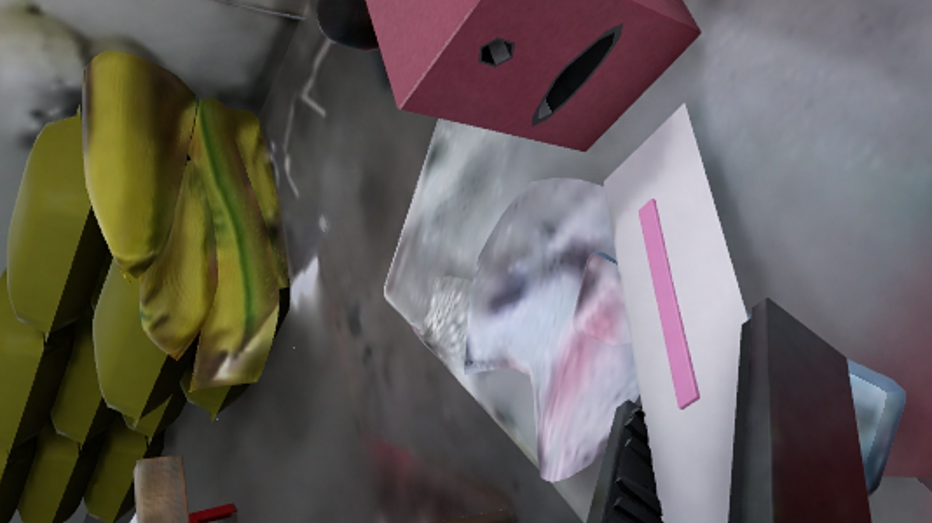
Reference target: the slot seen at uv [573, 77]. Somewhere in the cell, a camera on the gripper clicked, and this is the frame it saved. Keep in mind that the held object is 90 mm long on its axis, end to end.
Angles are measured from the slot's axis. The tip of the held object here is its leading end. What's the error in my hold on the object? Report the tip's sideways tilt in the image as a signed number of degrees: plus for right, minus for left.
9°
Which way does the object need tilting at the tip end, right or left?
Left
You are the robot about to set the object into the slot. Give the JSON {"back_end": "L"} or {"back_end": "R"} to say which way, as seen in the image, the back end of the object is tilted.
{"back_end": "L"}
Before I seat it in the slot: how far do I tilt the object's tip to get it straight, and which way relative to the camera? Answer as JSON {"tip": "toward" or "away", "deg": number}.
{"tip": "toward", "deg": 13}
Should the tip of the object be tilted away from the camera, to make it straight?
No
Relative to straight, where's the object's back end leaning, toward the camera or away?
It's leaning toward the camera.
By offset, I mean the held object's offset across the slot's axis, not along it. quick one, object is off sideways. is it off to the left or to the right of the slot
to the right
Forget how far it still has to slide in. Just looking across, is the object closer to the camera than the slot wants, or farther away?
farther away
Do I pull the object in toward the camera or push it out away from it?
Pull it in toward the camera, 9.8 mm.
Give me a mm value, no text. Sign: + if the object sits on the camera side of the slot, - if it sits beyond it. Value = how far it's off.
-9.8
